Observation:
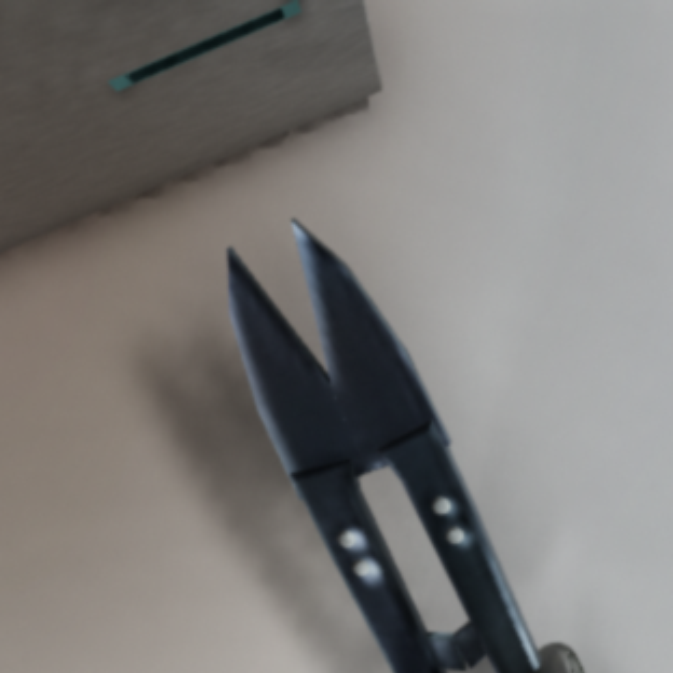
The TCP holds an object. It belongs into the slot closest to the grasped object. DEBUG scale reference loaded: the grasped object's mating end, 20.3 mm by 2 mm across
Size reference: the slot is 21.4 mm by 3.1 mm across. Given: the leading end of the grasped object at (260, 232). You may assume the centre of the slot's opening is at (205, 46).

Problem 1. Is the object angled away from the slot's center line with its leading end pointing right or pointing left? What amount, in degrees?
3° left
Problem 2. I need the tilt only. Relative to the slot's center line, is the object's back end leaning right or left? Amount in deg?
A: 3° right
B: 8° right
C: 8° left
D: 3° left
A
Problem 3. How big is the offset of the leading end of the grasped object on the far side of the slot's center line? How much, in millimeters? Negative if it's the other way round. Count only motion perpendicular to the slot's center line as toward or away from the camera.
5.2
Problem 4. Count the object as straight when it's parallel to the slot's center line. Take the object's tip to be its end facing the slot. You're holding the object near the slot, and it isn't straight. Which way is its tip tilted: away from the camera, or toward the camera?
toward
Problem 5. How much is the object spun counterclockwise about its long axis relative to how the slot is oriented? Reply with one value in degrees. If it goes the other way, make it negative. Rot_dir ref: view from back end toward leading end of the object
13
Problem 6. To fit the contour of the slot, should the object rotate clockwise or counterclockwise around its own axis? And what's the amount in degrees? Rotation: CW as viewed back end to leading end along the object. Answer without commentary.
13° clockwise
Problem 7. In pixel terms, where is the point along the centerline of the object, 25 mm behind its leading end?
(341, 400)
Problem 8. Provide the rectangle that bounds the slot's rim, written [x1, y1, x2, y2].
[124, 8, 285, 83]
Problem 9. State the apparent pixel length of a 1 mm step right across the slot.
7.9
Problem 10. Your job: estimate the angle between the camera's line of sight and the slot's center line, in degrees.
68
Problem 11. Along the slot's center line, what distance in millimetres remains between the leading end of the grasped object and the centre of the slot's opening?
22.6 mm
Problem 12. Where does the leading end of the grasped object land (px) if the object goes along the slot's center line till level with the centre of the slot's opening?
(191, 70)
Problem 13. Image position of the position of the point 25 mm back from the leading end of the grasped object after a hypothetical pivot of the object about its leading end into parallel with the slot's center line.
(334, 406)
